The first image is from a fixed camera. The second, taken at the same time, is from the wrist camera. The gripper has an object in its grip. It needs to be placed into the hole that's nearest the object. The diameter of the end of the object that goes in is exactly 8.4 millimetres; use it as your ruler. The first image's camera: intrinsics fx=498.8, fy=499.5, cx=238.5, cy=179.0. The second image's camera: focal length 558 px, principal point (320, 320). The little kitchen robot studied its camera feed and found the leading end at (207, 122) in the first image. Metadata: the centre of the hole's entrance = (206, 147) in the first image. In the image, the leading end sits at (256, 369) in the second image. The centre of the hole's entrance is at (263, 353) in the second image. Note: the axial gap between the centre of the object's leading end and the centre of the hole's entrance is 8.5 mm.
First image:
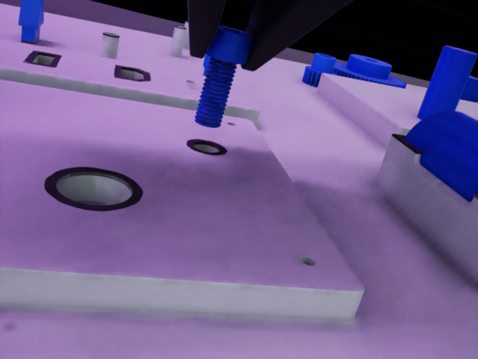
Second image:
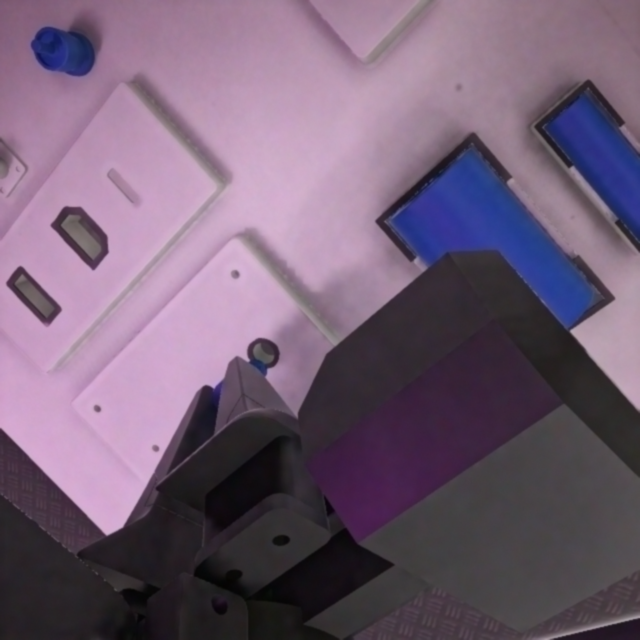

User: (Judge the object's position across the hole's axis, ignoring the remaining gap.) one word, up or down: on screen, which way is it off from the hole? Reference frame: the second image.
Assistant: down
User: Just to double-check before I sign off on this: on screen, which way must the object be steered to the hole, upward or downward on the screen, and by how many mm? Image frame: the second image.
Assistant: Upward, 2.9 mm
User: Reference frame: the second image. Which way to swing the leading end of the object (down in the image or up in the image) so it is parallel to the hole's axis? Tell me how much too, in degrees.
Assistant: Up, 1 degree
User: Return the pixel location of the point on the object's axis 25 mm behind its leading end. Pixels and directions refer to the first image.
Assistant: (226, 40)
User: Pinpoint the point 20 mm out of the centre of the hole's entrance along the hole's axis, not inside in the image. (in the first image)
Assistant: (219, 85)
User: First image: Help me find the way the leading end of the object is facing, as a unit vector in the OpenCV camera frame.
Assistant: [-0.25, 0.90, 0.37]
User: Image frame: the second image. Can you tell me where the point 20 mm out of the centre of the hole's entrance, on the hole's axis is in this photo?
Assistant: (245, 374)
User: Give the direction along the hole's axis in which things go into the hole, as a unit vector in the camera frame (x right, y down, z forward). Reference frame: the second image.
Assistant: [0.22, -0.30, 0.93]
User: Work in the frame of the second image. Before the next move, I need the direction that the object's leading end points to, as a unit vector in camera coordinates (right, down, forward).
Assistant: [0.21, -0.27, 0.94]
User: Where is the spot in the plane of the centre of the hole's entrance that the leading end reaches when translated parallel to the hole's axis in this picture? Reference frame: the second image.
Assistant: (264, 360)
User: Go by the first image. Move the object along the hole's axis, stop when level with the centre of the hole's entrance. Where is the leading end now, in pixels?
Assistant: (201, 148)
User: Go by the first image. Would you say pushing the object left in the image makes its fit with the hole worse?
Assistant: Yes
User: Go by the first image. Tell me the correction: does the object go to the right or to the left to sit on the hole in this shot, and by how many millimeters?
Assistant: To the right, 1.3 millimeters
